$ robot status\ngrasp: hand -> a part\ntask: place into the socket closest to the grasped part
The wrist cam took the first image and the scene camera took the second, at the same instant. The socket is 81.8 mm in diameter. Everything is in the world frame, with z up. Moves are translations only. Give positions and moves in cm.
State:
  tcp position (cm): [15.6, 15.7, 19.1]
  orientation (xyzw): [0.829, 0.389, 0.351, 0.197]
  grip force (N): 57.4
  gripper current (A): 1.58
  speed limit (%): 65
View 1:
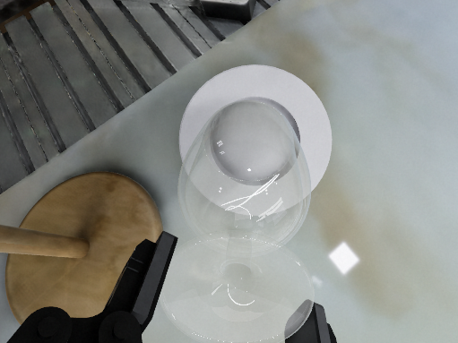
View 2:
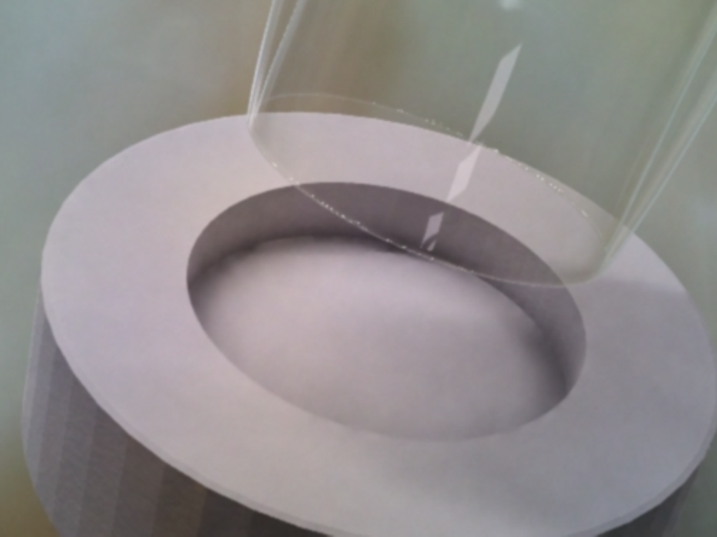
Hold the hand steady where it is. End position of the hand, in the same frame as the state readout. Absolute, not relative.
[15.6, 15.7, 19.1]
